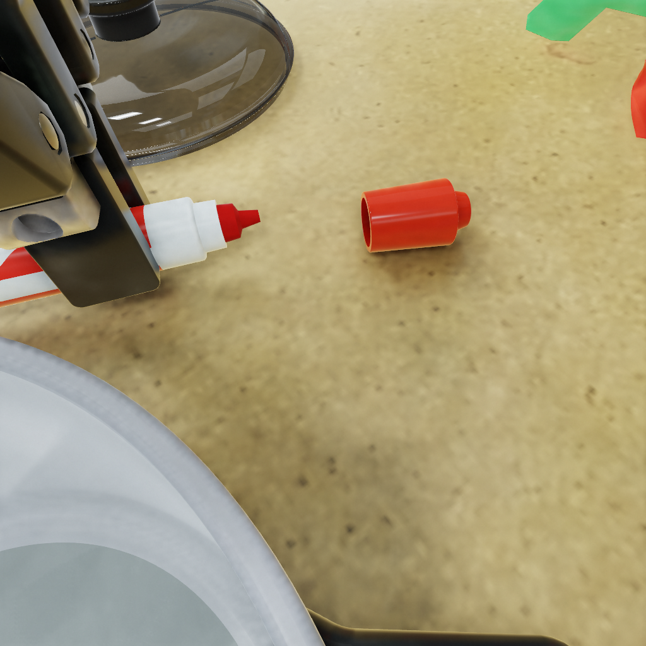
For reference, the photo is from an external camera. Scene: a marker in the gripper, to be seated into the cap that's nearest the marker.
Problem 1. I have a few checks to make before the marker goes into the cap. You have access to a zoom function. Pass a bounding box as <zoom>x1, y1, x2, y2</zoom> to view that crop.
<zoom>100, 50, 390, 340</zoom>
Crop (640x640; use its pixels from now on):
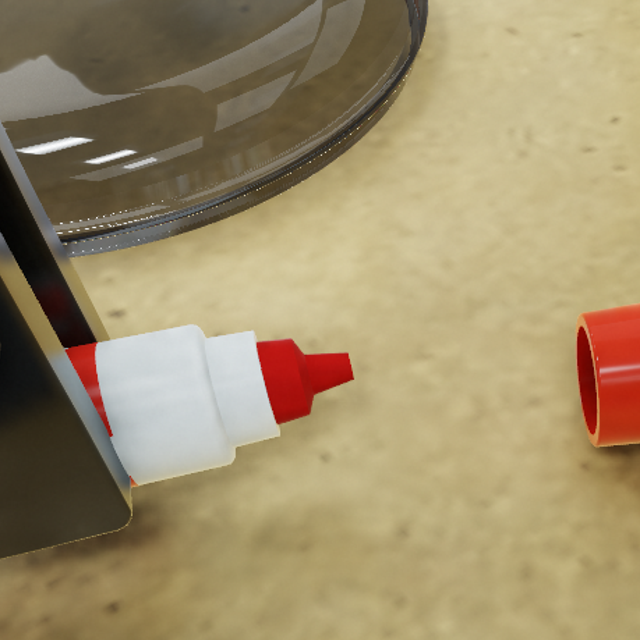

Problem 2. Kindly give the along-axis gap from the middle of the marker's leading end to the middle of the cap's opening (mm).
28 mm

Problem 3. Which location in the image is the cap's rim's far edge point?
[578, 381]

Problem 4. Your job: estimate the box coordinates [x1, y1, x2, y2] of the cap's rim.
[576, 326, 597, 434]

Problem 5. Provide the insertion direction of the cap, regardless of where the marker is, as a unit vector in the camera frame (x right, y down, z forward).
[0.99, -0.14, 0.04]

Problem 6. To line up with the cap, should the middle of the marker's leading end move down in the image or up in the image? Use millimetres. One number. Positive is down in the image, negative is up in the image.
+5

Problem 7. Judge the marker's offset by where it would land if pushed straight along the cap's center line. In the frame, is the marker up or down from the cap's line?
It's up from the line in the frame.

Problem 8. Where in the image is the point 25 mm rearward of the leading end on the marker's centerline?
[138, 411]

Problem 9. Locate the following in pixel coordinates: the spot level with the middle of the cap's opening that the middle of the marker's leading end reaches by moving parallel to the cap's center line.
[586, 334]

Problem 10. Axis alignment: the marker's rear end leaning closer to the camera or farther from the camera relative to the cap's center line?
Closer

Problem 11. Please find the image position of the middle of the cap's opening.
[586, 381]

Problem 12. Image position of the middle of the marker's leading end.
[350, 365]

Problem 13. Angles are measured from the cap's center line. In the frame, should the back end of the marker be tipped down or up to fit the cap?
up

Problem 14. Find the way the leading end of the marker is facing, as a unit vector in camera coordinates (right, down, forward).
[0.97, -0.23, 0.11]

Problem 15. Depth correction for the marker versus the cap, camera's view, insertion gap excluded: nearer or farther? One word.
farther
